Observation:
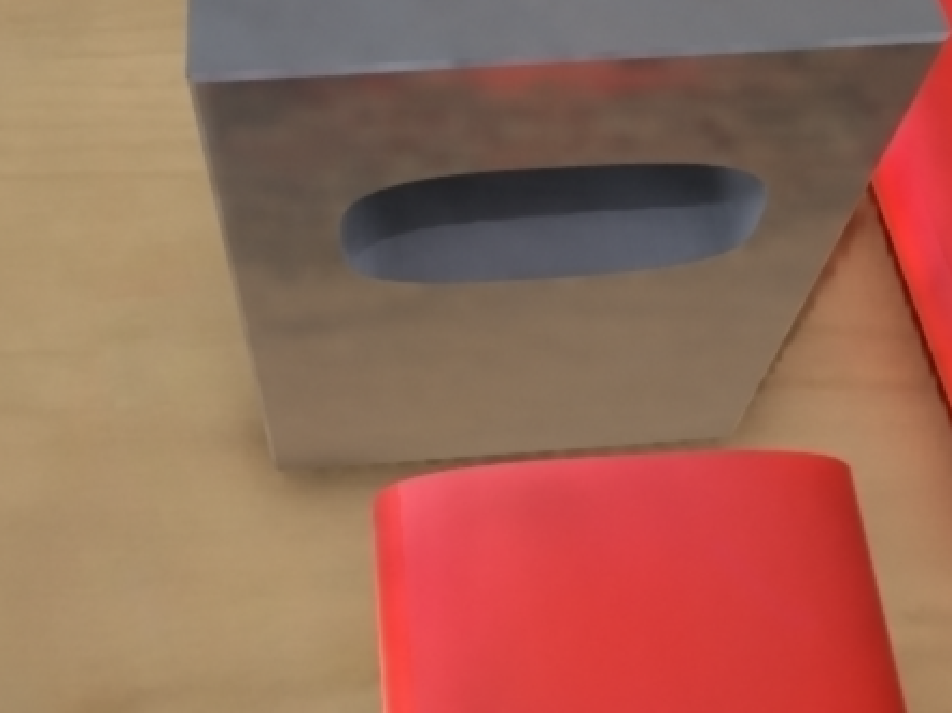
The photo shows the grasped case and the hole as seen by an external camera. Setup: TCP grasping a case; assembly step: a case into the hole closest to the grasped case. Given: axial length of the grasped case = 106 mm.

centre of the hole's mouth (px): (553, 226)
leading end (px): (610, 498)
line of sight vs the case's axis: 70.3°
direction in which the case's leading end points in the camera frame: [-0.08, -0.79, 0.61]
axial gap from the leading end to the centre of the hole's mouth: 33.4 mm
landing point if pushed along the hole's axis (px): (558, 179)

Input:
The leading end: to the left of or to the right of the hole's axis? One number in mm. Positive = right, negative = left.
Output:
1.3

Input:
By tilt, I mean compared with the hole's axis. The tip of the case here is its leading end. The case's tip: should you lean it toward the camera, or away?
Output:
toward

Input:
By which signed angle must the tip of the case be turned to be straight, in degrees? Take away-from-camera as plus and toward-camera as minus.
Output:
-2.2°

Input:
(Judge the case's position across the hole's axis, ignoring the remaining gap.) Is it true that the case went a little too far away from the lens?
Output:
No
